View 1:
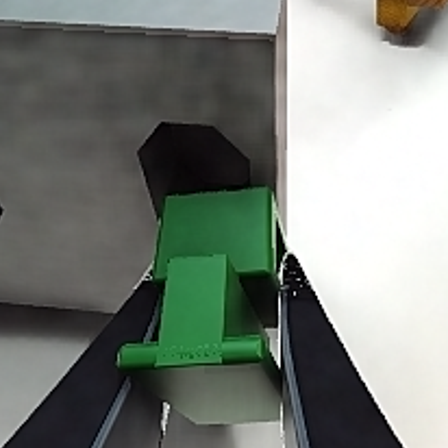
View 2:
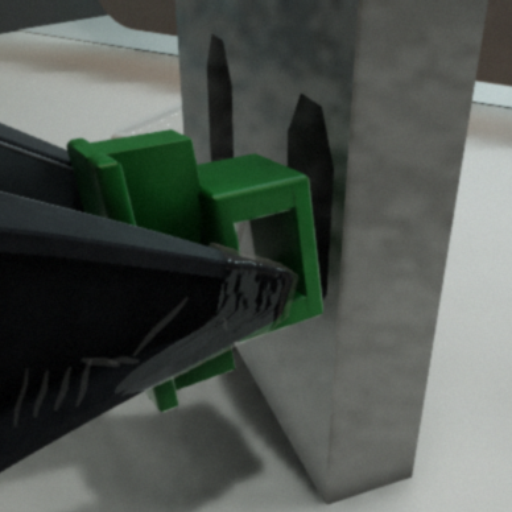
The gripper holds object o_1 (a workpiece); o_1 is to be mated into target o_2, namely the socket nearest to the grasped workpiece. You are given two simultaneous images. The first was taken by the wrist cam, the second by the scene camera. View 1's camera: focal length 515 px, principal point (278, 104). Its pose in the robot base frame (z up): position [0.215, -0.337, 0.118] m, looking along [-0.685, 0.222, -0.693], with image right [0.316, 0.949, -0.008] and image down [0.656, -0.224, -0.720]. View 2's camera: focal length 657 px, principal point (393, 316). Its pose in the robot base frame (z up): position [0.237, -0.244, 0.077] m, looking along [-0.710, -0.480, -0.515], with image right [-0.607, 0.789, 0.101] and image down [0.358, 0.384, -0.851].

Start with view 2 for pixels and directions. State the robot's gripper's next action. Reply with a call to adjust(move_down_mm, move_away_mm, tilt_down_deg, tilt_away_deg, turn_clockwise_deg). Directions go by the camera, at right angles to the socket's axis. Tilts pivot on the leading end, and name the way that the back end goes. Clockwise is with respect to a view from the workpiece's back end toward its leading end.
adjust(-3.8, 7.1, -7, 4, 0)

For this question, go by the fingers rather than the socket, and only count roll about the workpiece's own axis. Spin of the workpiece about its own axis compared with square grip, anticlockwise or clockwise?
anticlockwise

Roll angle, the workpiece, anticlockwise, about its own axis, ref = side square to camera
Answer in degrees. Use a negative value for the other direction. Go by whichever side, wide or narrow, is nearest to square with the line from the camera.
-22
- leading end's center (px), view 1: (230, 222)
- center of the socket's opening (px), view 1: (199, 194)
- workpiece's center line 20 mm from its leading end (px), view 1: (226, 317)
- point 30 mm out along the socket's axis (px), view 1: (166, 327)
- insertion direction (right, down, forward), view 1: [0.10, -0.69, 0.72]
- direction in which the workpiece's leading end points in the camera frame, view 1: [-0.02, -0.75, 0.66]
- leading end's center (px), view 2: (292, 232)
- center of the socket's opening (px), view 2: (307, 211)
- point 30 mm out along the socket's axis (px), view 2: (157, 227)
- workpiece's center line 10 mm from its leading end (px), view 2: (244, 245)
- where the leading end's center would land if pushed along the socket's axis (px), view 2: (322, 229)
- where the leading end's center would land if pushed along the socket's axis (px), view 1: (235, 198)
